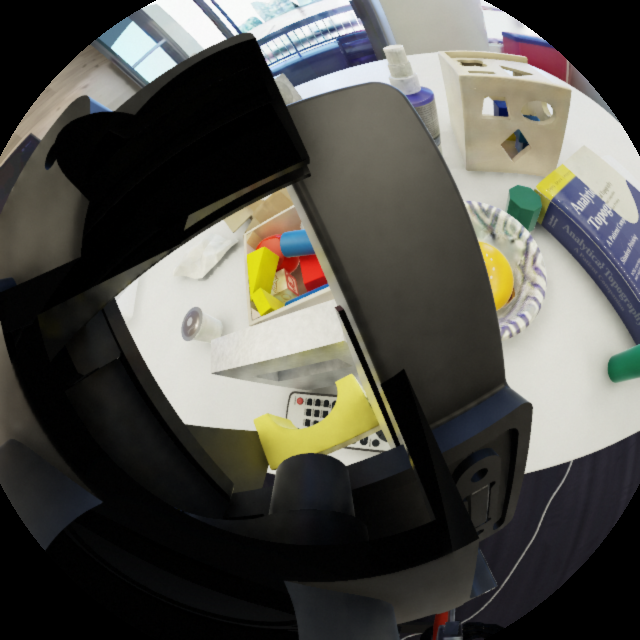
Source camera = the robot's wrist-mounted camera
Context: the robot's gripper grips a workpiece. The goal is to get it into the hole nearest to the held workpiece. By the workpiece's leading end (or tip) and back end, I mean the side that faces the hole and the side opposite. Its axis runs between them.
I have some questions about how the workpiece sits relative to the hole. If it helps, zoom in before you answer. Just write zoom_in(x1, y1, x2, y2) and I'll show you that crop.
zoom_in(170, 270, 450, 550)
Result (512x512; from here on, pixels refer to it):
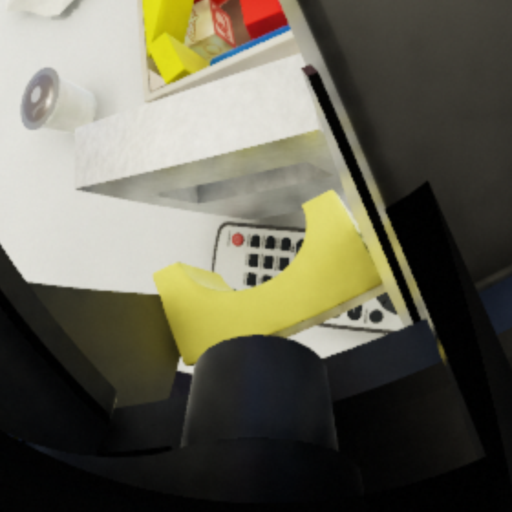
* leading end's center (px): (255, 242)
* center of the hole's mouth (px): (243, 186)
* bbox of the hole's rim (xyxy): [150, 161, 334, 203]
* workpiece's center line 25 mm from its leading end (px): (285, 317)
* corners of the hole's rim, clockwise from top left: (150, 194), (304, 161), (334, 175), (198, 203)
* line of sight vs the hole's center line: 78 deg
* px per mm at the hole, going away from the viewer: 0.5
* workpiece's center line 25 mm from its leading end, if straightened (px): (265, 322)
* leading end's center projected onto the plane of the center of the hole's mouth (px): (246, 170)
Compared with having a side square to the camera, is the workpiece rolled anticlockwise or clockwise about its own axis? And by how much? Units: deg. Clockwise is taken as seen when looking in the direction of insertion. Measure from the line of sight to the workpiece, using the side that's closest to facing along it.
anticlockwise, 15 deg
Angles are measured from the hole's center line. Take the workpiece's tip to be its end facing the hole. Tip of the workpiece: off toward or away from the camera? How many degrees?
Away, 14°
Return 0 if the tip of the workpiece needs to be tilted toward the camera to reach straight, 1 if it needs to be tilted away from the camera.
0
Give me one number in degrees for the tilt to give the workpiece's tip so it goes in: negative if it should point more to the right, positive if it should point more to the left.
-14°
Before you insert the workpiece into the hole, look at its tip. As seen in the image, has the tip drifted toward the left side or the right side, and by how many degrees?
The left side, 14 degrees
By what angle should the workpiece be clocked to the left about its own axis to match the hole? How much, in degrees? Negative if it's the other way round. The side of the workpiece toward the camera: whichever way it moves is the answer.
8
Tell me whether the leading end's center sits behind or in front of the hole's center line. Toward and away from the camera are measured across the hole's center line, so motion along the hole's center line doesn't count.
in front
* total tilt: 19 deg
